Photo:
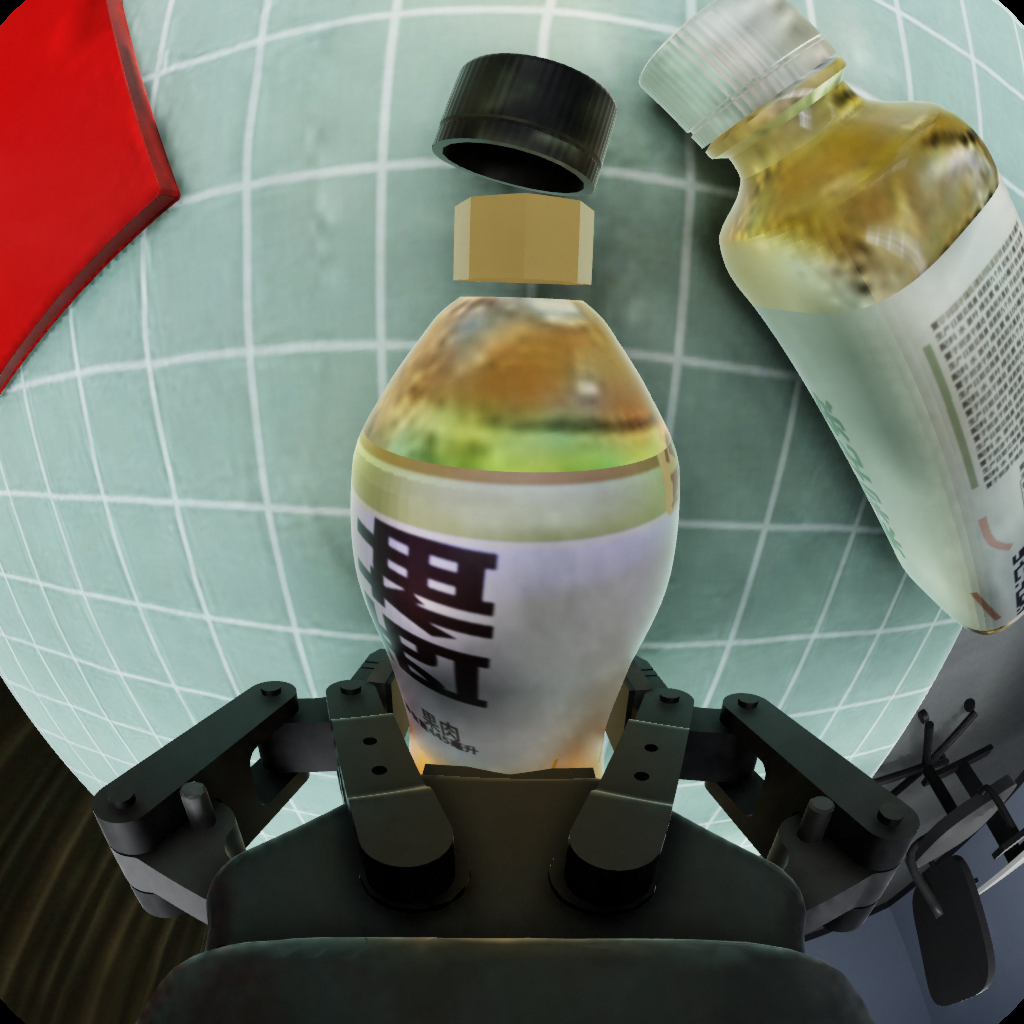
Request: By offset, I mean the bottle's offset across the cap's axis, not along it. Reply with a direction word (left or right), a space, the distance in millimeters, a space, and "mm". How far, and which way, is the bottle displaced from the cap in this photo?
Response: right 4.1 mm
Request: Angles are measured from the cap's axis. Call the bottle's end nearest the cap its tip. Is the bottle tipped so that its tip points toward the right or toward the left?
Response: Its tip points toward the left.
